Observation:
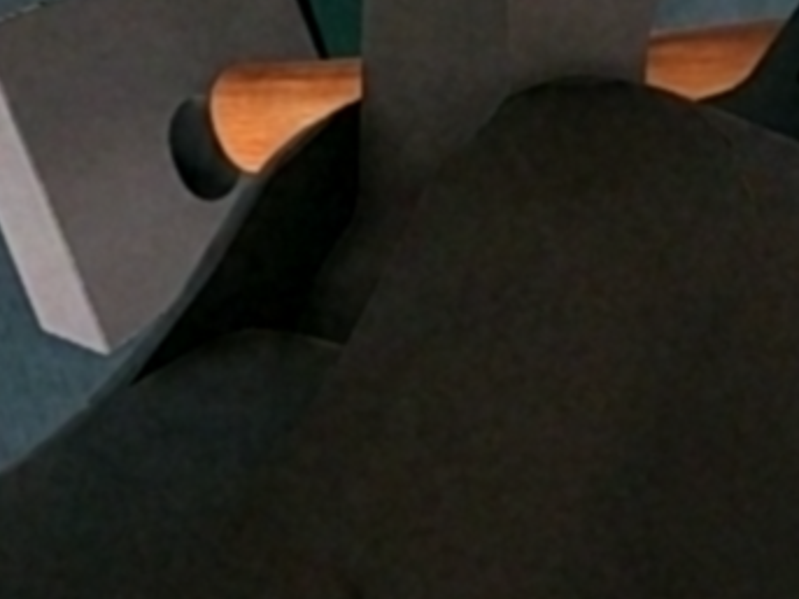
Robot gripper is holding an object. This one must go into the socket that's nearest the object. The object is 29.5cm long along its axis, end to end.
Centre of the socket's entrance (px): (206, 148)
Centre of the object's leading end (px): (244, 117)
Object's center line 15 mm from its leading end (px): (276, 116)
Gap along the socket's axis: 19.1 mm
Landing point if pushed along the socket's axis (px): (209, 119)

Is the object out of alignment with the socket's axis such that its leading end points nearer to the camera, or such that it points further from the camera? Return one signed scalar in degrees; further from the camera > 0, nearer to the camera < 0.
-1

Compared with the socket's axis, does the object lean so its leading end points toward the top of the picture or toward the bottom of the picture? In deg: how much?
0 degrees

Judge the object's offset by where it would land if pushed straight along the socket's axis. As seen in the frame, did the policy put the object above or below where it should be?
Above

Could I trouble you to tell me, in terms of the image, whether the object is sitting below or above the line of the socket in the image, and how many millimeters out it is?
Above, 7.8 mm
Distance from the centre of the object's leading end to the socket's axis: 7.8 mm
